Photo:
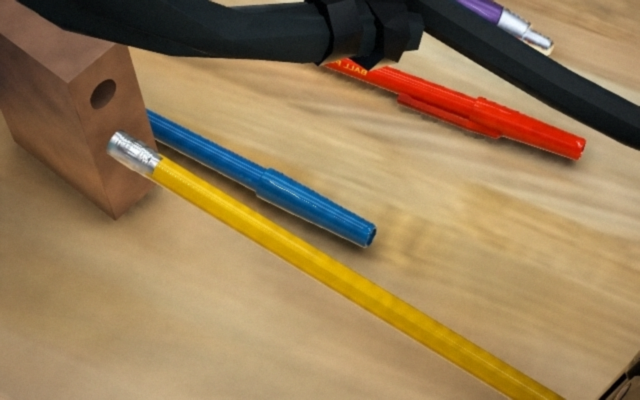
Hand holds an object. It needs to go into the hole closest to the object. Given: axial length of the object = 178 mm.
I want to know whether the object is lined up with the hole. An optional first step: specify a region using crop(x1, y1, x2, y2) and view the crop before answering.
crop(30, 40, 220, 230)
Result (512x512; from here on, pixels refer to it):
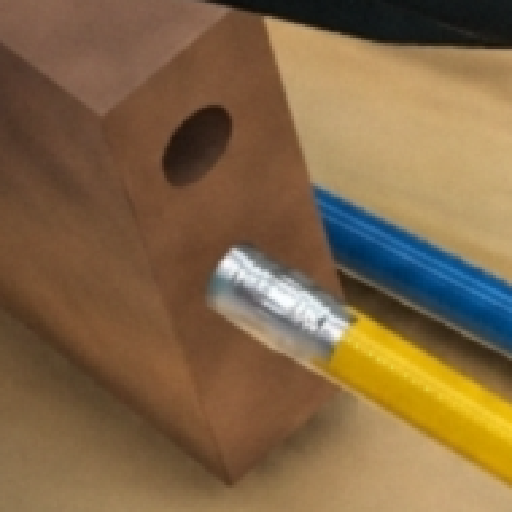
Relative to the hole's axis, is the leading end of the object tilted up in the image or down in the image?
Down
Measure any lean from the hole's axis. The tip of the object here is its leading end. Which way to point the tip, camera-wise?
Away from the camera.
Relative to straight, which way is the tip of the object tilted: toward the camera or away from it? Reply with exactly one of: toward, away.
toward
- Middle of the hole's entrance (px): [196, 146]
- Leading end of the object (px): [229, 275]
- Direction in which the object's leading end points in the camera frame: [-0.83, -0.50, 0.25]
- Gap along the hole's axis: 11.8 mm
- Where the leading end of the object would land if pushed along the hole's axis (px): [151, 216]
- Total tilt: 12 deg
